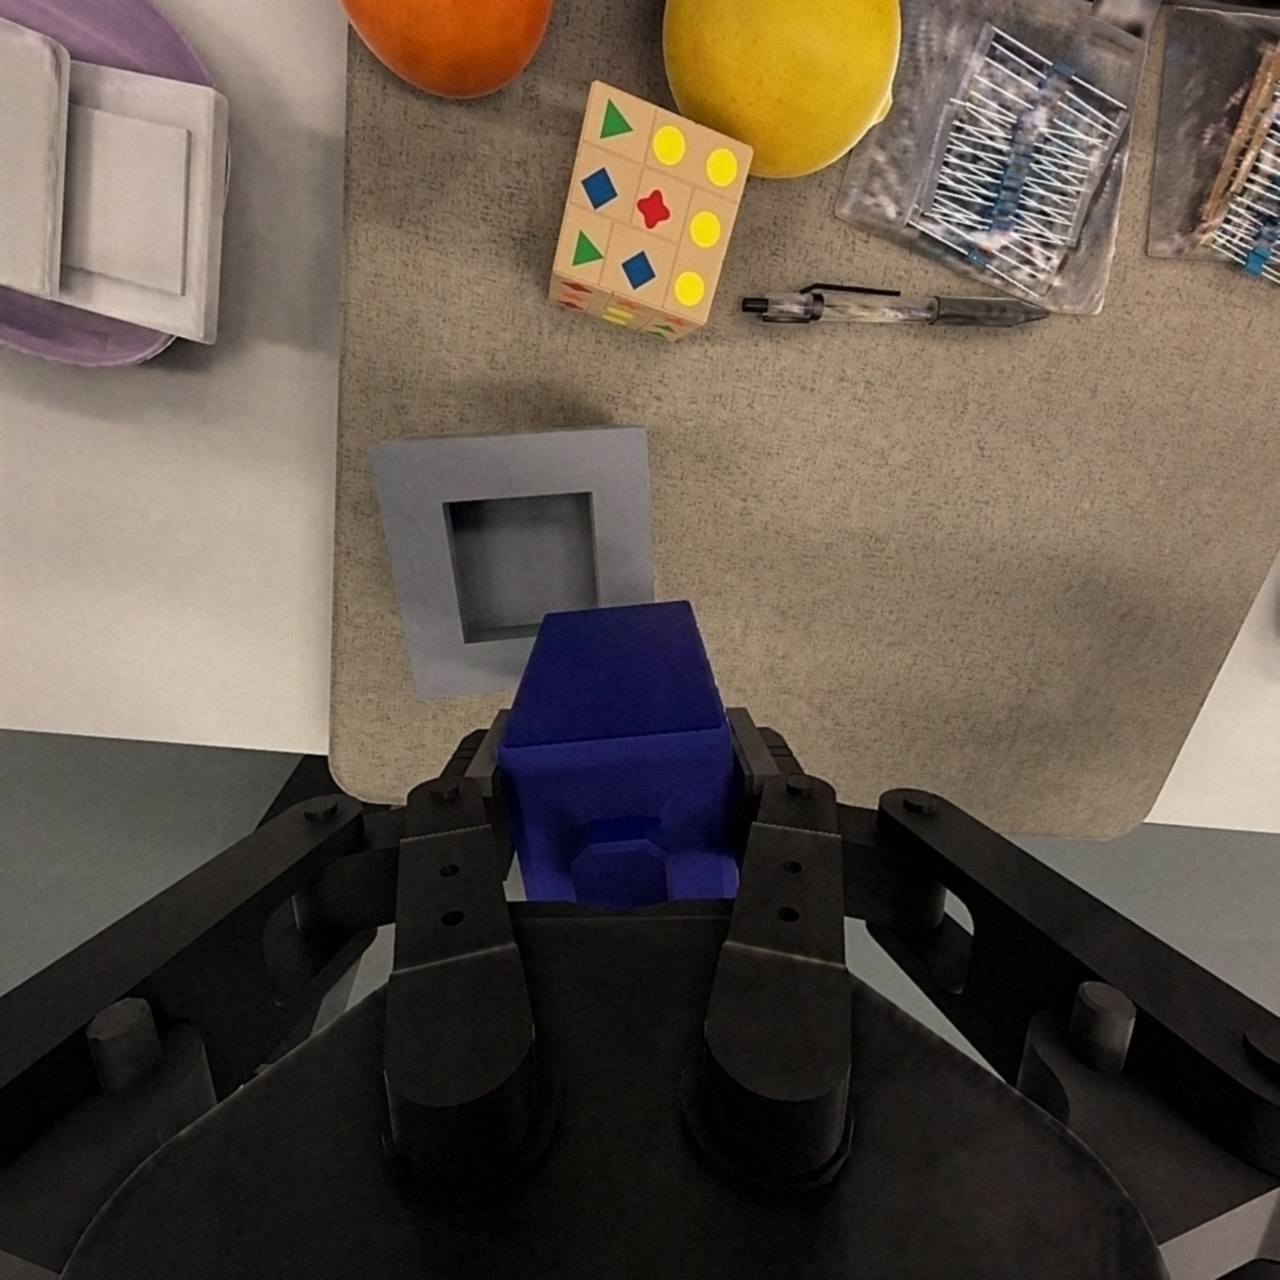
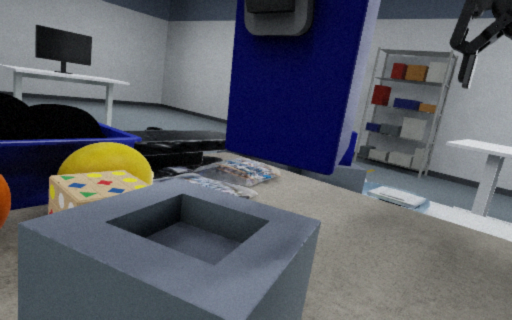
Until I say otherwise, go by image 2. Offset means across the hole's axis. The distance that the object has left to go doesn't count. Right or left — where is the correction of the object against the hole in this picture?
Left
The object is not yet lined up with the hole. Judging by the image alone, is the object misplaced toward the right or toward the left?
Toward the right
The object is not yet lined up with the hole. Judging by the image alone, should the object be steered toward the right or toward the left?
Toward the left
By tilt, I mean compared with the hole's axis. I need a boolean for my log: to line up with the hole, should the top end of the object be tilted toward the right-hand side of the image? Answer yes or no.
yes
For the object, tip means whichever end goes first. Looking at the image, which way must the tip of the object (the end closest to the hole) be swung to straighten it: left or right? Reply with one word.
left
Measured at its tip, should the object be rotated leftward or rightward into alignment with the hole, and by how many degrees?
Leftward, 2°
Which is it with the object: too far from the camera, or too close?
Too far from the camera, 13.7 mm.
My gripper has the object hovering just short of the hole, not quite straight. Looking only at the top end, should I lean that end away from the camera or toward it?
Away from the camera.
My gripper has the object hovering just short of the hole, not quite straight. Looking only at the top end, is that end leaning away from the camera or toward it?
Toward the camera.
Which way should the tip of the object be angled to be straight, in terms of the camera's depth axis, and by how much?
Toward the camera, 8°
